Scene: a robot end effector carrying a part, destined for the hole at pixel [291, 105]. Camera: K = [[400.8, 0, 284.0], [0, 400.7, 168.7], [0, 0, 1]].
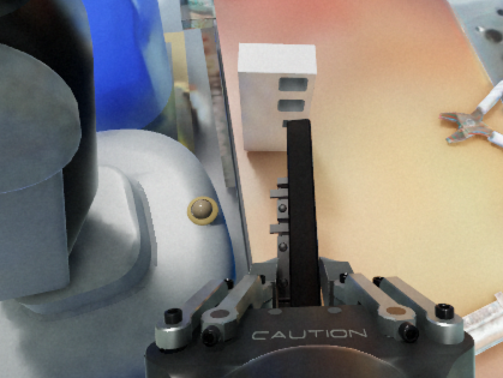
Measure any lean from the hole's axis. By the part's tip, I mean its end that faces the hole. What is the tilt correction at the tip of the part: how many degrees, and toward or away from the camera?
3° toward the camera
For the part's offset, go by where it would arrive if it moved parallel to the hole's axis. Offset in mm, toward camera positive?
10.8 mm
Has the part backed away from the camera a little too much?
No
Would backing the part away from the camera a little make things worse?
No
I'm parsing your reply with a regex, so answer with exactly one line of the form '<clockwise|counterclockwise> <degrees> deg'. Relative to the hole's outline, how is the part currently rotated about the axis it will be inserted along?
counterclockwise 10 deg
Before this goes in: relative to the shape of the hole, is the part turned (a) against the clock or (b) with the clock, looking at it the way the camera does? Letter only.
a
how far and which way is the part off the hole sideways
5.2 mm right
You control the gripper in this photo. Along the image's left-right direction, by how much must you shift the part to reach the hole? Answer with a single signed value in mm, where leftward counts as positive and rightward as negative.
+5.2 mm
